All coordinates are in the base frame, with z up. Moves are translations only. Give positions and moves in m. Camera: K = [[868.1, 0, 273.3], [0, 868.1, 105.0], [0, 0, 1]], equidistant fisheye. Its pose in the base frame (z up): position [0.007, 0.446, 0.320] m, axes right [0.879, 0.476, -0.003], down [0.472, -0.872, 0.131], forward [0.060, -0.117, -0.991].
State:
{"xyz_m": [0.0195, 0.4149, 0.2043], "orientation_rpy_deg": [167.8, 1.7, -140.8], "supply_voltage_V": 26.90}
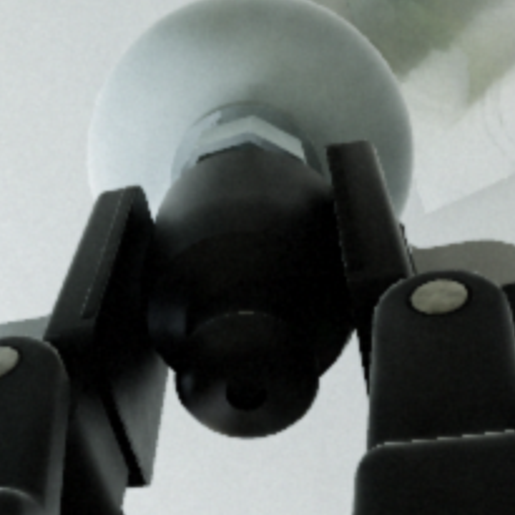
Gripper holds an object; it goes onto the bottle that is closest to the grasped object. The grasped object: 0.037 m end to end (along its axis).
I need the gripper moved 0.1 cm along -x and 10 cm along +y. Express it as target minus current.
[-0.0010, 0.1000, 0.0000]
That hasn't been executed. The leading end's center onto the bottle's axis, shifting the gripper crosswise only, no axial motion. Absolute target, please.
[0.0169, 0.4167, 0.2043]
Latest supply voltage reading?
26.90 V
